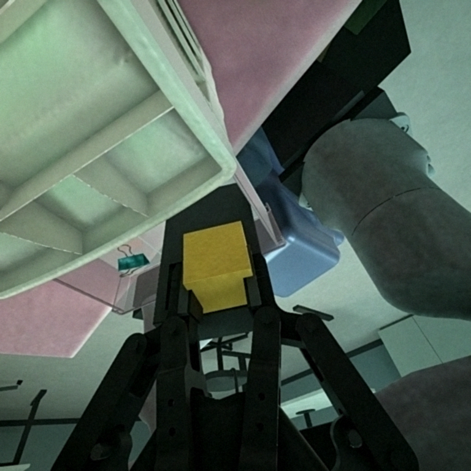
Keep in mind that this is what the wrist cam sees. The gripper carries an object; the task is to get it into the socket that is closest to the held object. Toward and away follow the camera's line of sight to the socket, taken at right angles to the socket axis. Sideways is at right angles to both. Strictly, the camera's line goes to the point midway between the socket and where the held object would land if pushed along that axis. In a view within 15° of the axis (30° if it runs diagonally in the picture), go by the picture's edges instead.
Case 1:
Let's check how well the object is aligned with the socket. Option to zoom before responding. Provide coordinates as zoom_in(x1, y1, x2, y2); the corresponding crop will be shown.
zoom_in(90, 200, 310, 420)
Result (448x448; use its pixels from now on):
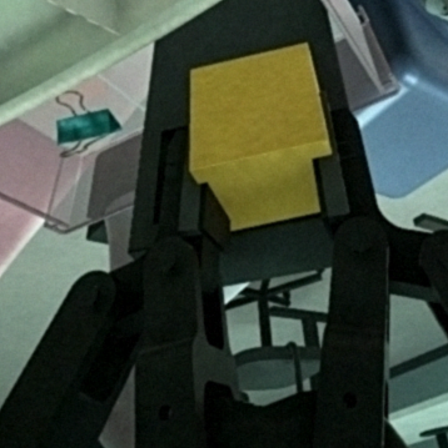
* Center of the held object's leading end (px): (280, 168)
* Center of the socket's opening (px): (209, 164)
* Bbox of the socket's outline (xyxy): [152, 110, 266, 224]
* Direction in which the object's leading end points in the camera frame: [0.19, 0.65, 0.73]
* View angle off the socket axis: 38 degrees
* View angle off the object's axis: 33 degrees
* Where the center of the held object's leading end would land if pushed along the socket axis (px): (282, 172)

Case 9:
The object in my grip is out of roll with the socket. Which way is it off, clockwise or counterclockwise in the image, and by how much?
Counterclockwise, by 2°.

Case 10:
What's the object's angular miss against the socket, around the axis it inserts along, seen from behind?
2 degrees counterclockwise

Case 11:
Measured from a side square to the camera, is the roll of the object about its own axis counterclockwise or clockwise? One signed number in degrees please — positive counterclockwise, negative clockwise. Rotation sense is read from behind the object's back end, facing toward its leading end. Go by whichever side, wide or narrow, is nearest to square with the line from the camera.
-13

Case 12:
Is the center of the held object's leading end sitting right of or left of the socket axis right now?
Right

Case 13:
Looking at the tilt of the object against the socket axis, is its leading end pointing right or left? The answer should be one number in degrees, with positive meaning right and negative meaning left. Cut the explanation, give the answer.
0

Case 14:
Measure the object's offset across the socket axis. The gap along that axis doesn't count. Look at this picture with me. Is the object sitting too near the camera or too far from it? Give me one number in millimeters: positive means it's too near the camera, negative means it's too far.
+16.8 mm

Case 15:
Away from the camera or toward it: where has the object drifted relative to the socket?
Toward it

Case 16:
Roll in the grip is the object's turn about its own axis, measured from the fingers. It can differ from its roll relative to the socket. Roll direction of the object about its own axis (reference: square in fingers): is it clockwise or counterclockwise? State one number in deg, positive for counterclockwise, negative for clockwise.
6
